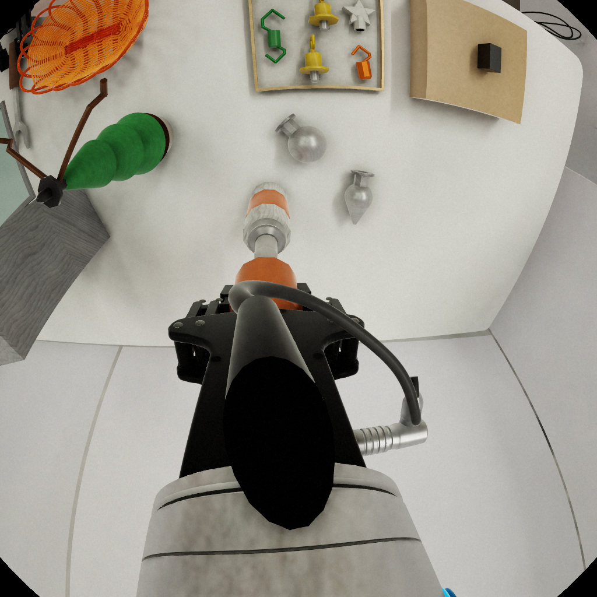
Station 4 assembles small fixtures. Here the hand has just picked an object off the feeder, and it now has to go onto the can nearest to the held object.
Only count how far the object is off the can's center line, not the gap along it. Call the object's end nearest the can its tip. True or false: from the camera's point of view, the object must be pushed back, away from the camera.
False
